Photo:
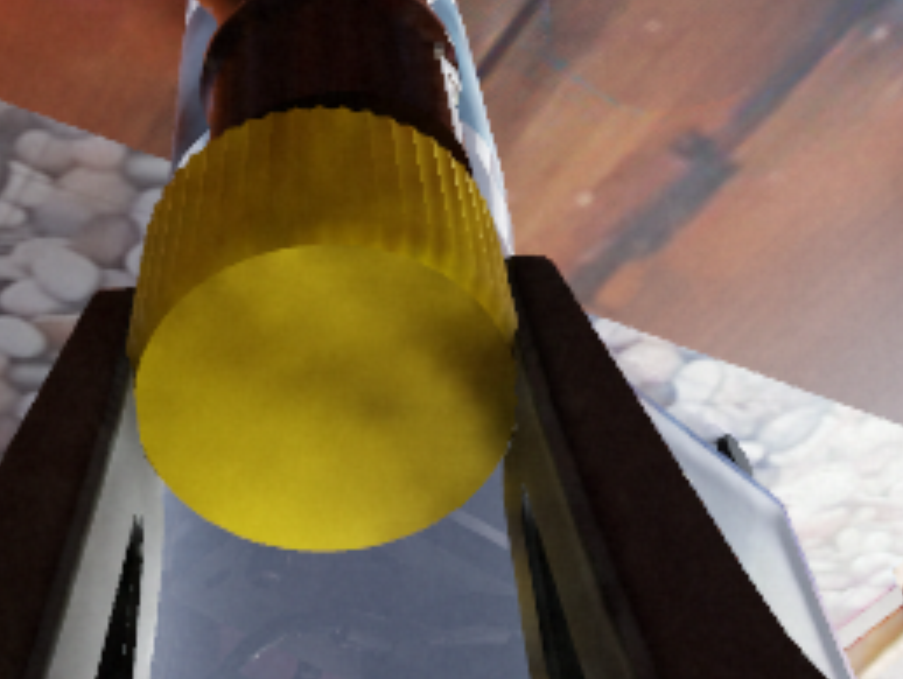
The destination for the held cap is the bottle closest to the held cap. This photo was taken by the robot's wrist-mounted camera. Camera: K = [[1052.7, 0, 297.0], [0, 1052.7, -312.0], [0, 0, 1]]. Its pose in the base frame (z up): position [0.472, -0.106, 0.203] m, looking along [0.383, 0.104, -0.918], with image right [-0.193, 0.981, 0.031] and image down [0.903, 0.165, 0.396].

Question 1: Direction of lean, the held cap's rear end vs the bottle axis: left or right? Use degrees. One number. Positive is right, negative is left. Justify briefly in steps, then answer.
Leading end at [320, 259]
10 mm back along its center line: [324, 358]
If it were straight, that would be at [327, 372]
The difference has a component of 1.5 px left
At about 12.68 px/mm, that's 1.5 / 12.68 = 0.1 mm
Its rear end leans asin(0.1 / 10) = 1° that way, so its leading end points right
Final answer: -1
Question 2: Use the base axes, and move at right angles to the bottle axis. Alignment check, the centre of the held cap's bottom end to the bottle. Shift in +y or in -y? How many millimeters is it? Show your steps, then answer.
Move right ≈ 2.1 mm, along [-0.25, 0.97, 0.00]
Move away from the camera ≈ -0.5 mm, along [0.97, 0.25, 0.00]
y: 2.1 × 0.97 + -0.5 × 0.25 = 1.9 mm
Final answer: +y, 1.9 mm
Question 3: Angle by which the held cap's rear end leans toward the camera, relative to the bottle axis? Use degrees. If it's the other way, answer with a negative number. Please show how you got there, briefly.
If it were straight, the held cap would be seen about 52° from end-on
It's seen about 43° from end-on
Its rear end leans 52 - 43 = 9° toward the camera, so its leading end points away from the camera
Final answer: 9
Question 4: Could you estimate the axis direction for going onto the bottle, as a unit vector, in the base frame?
[0.00, 0.00, -1.00]
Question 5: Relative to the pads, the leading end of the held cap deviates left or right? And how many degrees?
0 degrees
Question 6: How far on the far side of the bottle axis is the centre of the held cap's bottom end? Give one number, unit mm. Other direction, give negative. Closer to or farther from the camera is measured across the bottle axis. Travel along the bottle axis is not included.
0.5
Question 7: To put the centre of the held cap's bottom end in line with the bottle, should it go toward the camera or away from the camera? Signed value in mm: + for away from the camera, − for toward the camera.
-0.5
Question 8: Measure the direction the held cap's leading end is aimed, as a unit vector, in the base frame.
[0.15, 0.05, -0.99]
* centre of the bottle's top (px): [339, 195]
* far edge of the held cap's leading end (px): [330, 400]
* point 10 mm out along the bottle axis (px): [347, 294]
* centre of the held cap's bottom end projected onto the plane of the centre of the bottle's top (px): [317, 200]
